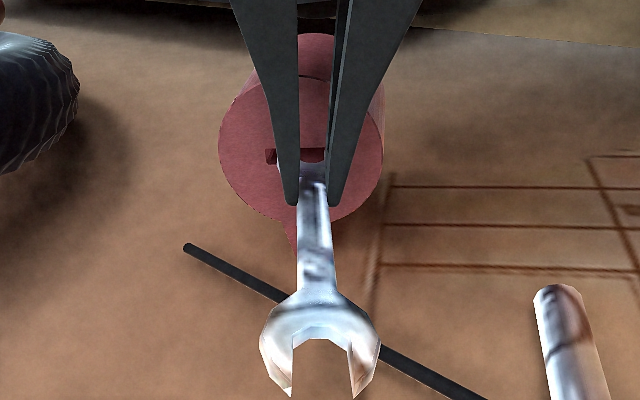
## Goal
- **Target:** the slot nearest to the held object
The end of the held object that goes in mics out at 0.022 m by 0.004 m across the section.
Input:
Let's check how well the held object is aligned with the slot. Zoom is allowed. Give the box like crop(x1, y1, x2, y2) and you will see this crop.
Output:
crop(180, 70, 400, 290)
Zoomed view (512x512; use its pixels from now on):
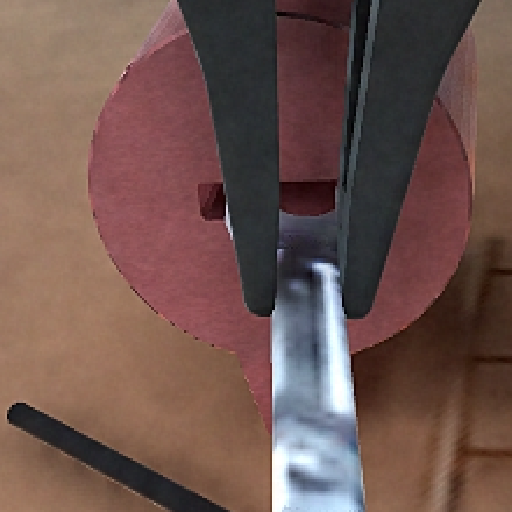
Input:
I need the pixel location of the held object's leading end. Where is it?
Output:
(301, 186)
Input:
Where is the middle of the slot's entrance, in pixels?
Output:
(277, 200)
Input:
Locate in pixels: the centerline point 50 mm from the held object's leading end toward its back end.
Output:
(310, 350)
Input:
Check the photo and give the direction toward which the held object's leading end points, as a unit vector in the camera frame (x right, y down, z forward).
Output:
[-0.04, -0.46, 0.89]
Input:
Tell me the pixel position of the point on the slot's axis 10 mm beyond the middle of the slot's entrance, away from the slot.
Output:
(268, 230)
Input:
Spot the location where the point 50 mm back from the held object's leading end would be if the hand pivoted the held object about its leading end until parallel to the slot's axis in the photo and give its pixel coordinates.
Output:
(249, 368)
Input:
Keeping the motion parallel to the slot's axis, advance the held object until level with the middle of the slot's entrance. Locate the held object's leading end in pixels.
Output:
(303, 180)
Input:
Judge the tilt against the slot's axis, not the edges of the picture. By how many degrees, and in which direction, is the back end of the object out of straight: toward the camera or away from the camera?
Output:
5.3°, toward the camera
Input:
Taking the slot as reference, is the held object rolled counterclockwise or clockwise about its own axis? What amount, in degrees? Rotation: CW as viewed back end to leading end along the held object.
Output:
Clockwise, 8.4°
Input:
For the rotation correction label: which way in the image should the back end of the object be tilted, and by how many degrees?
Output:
Left, 7.1°
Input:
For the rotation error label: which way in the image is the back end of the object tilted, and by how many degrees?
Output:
Right, 7.1°
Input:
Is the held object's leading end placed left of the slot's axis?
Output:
No
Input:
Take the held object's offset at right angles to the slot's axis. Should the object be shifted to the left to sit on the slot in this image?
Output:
Yes
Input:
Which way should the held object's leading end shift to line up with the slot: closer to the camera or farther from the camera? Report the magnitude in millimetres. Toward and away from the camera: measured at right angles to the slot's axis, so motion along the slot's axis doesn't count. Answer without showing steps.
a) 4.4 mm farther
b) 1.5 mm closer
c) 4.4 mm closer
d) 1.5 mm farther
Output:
a
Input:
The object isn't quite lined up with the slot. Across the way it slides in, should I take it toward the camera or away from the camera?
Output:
away
